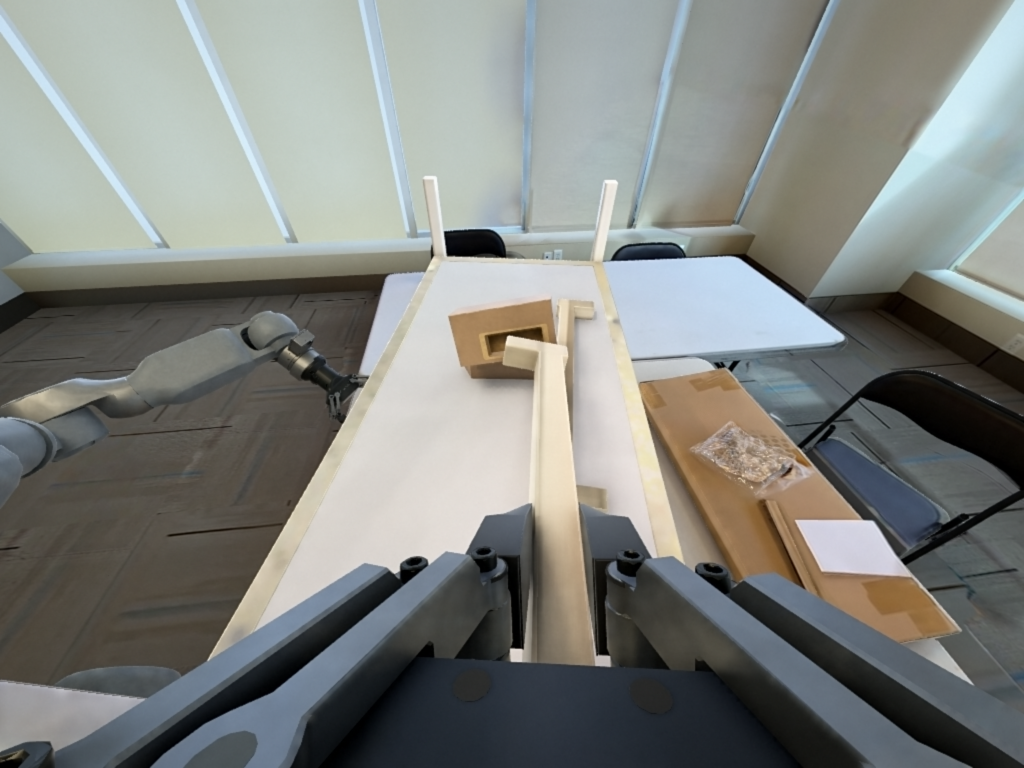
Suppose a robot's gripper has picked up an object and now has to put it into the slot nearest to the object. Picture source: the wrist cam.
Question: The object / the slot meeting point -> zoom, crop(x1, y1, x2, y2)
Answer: crop(460, 280, 700, 520)
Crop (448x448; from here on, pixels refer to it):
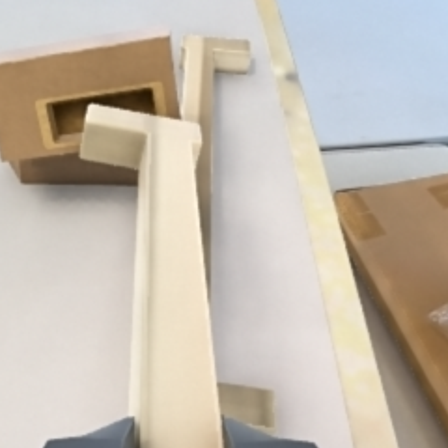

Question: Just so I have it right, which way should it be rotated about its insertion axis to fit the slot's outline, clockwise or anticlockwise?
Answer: Anticlockwise

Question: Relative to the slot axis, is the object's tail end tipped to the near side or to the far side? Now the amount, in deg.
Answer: Far side, 7 degrees

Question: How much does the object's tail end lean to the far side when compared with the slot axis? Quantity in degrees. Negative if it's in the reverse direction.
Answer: 7

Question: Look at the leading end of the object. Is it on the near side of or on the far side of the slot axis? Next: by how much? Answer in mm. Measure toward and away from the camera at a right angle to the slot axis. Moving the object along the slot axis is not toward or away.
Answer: Near side, 4 mm

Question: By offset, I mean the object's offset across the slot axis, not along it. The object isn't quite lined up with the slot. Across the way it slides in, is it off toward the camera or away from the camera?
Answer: toward

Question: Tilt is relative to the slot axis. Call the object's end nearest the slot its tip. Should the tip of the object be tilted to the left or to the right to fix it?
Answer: The tip should be tilted to the right.

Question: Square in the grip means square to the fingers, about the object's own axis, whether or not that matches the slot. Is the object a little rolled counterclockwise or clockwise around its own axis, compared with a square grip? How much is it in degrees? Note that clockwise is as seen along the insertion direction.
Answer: Clockwise, 15 degrees

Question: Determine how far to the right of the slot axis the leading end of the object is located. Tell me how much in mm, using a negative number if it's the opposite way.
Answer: 16

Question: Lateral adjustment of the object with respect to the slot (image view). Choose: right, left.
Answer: Left
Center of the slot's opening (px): (101, 116)
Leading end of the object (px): (140, 131)
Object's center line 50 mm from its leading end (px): (137, 201)
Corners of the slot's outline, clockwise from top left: (44, 102), (152, 86), (158, 129), (53, 144)
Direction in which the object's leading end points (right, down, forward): [0.08, -0.52, 0.85]
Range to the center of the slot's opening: 26.5 cm

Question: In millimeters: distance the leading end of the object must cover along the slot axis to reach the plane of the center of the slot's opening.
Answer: Can't tell exactly at this size: roughly 1 to 28 mm. A closer look would settle it.
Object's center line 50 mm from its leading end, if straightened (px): (133, 180)
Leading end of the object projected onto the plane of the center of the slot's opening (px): (142, 117)
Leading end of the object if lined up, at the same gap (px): (96, 130)
